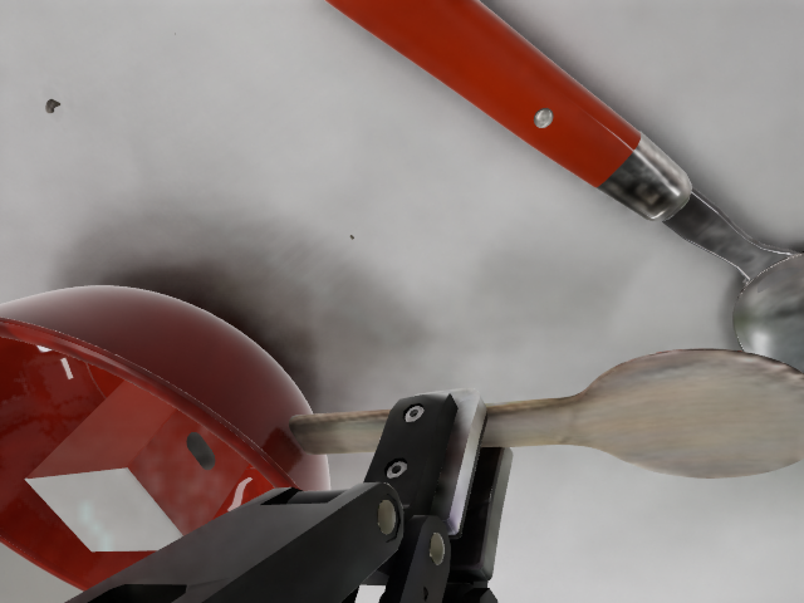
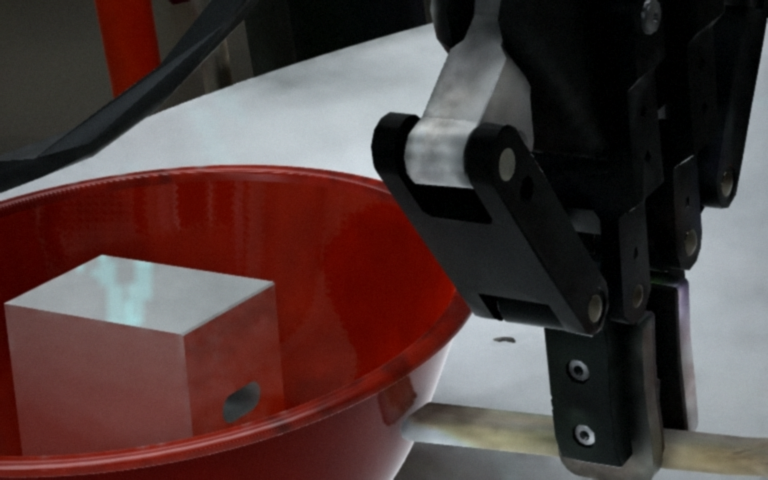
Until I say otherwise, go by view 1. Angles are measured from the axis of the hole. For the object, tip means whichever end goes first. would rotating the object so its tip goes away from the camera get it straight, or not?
no
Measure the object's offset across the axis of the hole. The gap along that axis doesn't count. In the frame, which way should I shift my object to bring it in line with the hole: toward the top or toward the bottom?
bottom
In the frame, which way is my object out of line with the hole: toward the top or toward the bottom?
top
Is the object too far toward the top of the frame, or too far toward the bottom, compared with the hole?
Too far toward the top
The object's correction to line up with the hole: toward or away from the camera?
Away
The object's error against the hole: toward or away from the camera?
Toward
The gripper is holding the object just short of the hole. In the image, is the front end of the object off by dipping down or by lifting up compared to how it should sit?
up
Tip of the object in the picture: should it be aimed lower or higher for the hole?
lower
